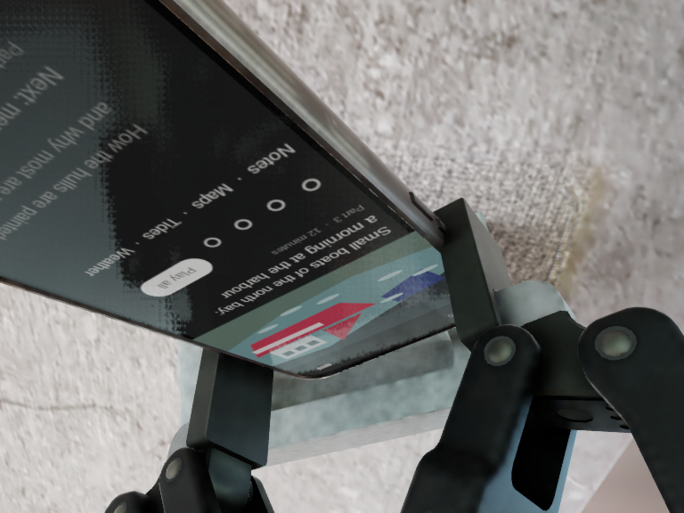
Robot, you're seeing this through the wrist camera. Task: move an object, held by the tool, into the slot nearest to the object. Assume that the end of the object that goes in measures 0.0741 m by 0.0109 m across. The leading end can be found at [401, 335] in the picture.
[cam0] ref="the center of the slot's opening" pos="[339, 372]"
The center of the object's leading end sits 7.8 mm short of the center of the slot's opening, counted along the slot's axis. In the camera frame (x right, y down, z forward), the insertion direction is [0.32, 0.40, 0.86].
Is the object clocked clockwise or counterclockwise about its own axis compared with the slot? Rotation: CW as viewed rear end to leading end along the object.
Counterclockwise
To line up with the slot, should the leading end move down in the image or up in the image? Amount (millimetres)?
Down, 8.2 mm
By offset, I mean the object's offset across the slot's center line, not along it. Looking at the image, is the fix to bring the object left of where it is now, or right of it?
The fix is to bring it left.
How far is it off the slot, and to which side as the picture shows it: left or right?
23.5 mm to the right
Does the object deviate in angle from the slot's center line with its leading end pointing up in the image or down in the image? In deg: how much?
Down, 1 degree
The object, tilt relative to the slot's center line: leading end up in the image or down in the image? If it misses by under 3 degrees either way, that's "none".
none
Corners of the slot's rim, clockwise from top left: [235, 377], [446, 322], [458, 365], [238, 419]
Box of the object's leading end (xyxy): [322, 285, 495, 380]
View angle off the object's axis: 32 degrees
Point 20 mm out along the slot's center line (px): [318, 358]
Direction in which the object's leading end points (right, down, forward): [0.56, 0.37, 0.74]
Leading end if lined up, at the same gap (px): [331, 366]
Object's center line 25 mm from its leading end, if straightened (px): [380, 311]
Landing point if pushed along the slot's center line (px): [406, 342]
